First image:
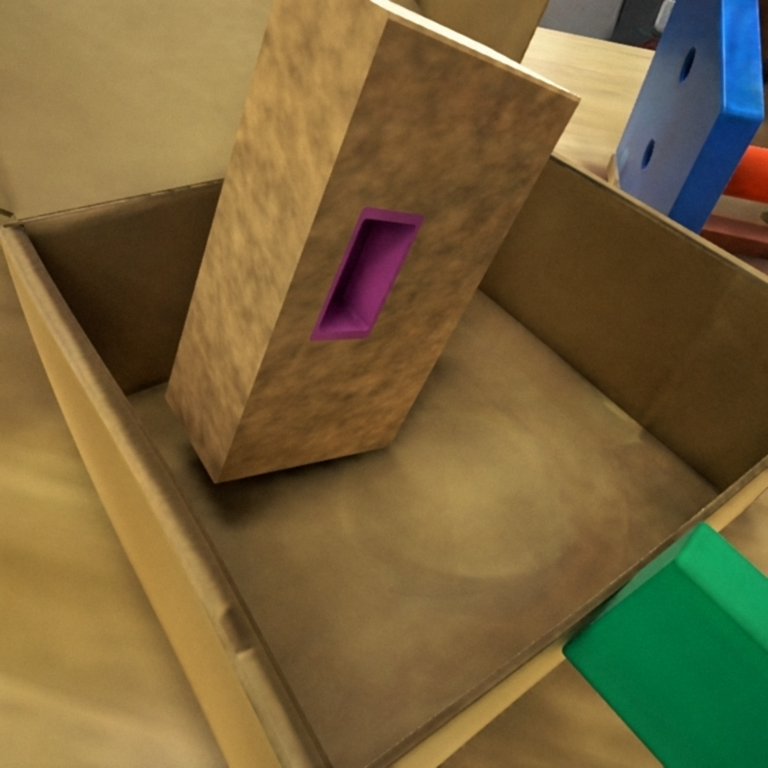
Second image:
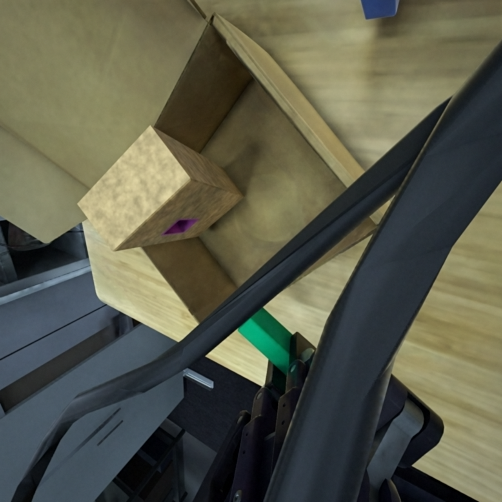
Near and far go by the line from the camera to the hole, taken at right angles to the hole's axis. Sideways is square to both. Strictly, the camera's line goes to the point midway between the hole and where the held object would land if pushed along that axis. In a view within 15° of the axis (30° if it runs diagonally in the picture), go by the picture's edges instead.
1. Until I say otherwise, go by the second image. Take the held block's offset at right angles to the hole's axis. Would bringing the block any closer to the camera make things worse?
No
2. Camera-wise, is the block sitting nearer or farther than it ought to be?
farther
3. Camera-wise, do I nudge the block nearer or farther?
nearer
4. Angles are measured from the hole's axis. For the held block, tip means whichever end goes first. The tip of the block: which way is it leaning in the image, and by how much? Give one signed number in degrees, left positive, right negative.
10°
